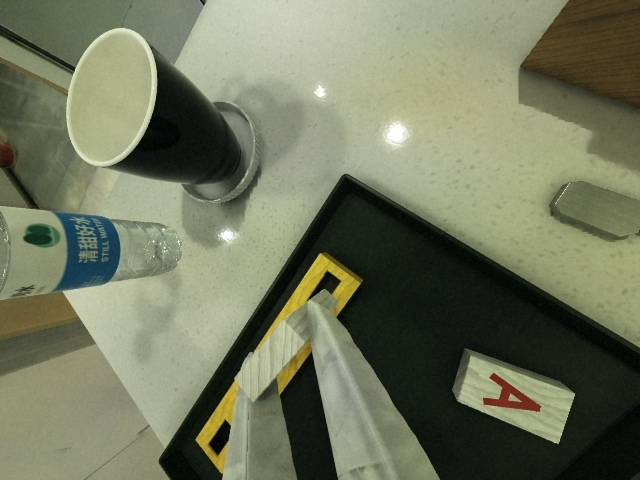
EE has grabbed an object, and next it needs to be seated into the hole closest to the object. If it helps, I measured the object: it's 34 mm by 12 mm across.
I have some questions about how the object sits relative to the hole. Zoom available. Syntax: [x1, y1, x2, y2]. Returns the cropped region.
[230, 240, 380, 390]
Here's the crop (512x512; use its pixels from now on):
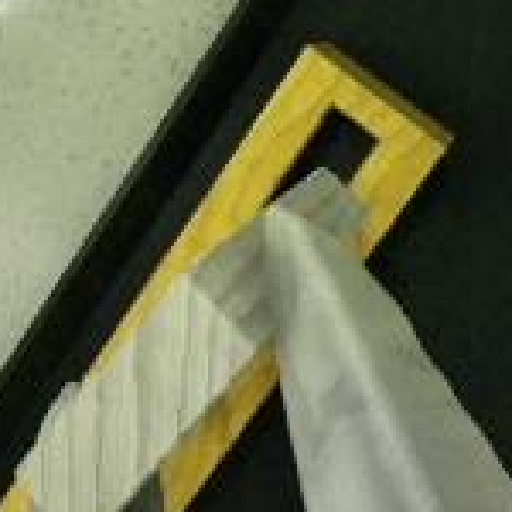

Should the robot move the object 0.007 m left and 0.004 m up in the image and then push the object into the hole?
No. Roll the object 5° counterclockwise, as seen from its rear end. Then make that move, and guide it straight in.

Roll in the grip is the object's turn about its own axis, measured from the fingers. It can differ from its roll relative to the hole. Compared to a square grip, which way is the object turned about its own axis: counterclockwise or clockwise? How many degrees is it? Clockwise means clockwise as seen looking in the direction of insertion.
counterclockwise, 12°

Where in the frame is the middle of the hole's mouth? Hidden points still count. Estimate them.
(313, 182)

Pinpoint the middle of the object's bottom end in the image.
(291, 253)

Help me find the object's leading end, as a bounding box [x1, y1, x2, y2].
[214, 163, 373, 341]

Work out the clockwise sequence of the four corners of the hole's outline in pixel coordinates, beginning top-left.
(331, 103), (380, 140), (295, 261), (249, 222)

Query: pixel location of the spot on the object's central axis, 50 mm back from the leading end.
(154, 390)

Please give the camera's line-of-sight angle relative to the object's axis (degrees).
26°

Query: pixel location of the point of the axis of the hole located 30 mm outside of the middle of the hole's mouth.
(268, 217)

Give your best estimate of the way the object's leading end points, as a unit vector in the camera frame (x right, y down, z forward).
[0.30, 0.02, 0.95]

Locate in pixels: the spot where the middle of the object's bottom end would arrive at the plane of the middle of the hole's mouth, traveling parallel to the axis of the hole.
(342, 202)
